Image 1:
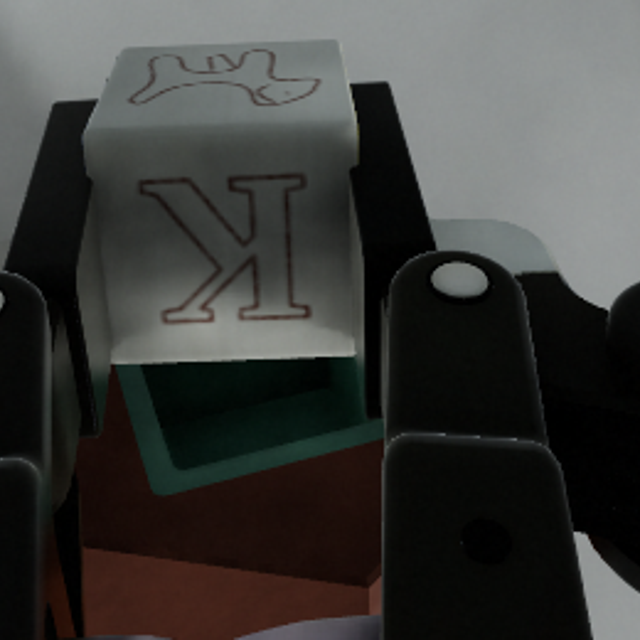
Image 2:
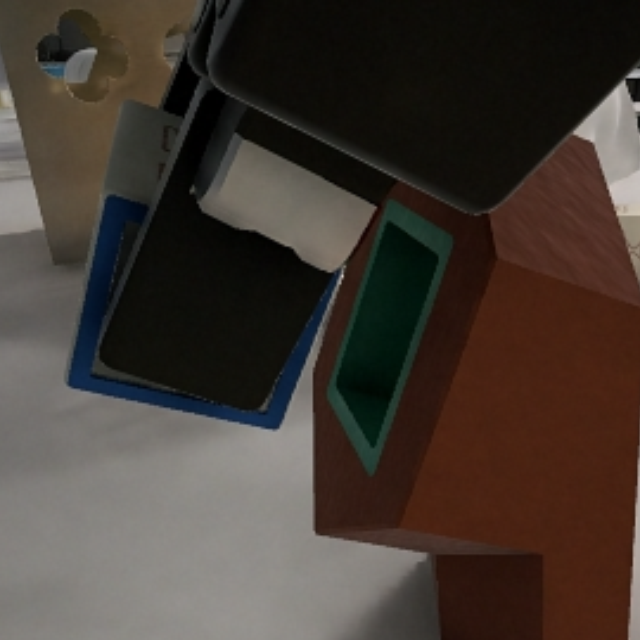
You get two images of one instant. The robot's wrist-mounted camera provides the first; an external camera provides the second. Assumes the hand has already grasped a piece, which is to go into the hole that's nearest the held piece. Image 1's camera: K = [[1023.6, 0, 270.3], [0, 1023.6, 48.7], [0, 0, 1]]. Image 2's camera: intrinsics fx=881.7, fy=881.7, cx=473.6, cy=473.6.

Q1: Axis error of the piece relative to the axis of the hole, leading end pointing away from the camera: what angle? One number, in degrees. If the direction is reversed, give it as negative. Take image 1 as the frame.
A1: -1

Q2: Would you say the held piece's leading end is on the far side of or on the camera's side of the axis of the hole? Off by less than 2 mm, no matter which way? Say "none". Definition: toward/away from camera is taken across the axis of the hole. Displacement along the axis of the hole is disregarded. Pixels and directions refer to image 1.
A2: camera's side

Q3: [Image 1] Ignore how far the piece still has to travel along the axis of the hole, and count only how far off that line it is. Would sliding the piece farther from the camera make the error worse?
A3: No

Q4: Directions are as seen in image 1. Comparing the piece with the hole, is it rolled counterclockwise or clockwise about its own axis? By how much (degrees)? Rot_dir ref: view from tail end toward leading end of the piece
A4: clockwise, 18 degrees

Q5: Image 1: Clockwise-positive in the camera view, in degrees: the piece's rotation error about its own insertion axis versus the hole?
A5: 18°

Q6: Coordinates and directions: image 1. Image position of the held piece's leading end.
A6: [238, 294]

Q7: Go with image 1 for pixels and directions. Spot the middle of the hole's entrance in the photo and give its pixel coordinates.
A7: [260, 369]

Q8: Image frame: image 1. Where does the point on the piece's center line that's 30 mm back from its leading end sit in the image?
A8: [225, 80]

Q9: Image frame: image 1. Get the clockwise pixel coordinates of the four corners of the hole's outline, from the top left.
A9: [129, 332], [326, 289], [410, 411], [175, 472]

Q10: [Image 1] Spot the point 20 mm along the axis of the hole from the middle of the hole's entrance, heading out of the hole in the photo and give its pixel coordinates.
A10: [253, 241]

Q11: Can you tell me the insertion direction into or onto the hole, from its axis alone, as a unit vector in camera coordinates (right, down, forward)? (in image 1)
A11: [0.04, 0.94, 0.33]

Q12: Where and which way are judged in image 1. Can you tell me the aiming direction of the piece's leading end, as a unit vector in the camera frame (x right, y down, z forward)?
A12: [0.04, 0.95, 0.32]

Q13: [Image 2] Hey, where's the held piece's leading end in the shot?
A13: [305, 298]

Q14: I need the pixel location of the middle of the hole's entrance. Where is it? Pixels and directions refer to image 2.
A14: [380, 328]

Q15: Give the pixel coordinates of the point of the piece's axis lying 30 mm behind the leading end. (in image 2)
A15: [94, 239]

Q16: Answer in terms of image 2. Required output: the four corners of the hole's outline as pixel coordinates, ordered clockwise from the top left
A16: [387, 218], [440, 256], [373, 451], [334, 384]

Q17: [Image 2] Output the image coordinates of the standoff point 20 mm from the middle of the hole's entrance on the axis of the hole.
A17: [258, 293]

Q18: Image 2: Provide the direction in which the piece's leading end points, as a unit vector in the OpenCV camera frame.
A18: [0.89, 0.18, 0.43]

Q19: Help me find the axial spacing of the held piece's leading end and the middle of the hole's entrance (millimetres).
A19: 14 mm

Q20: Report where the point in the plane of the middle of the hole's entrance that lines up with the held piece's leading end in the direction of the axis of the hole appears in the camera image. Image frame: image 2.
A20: [389, 322]

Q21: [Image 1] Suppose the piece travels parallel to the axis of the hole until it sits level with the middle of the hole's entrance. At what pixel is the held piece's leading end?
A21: [243, 382]
